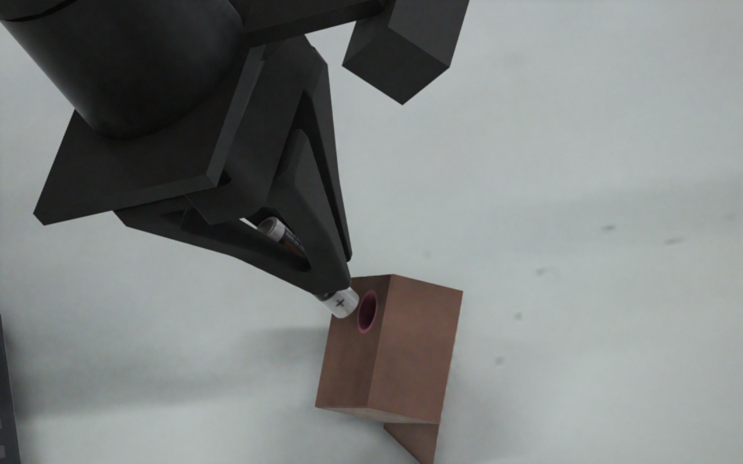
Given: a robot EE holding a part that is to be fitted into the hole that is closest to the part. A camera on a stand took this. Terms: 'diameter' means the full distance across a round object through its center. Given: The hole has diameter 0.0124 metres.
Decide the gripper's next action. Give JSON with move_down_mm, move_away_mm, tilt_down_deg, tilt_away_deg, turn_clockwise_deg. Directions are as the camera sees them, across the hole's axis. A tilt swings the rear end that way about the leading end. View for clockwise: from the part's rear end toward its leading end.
{"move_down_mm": -0.1, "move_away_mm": 0.2, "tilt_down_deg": 25, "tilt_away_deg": 11, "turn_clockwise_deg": 0}
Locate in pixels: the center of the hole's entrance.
[367, 311]
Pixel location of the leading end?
[349, 307]
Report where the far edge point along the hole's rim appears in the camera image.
[359, 309]
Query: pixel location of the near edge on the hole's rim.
[374, 313]
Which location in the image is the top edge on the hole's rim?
[371, 293]
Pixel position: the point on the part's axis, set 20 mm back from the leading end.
[311, 272]
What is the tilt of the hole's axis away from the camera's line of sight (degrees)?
65.5
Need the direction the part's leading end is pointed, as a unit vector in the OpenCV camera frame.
[0.62, 0.60, 0.51]
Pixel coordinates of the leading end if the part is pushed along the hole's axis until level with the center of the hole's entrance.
[367, 312]
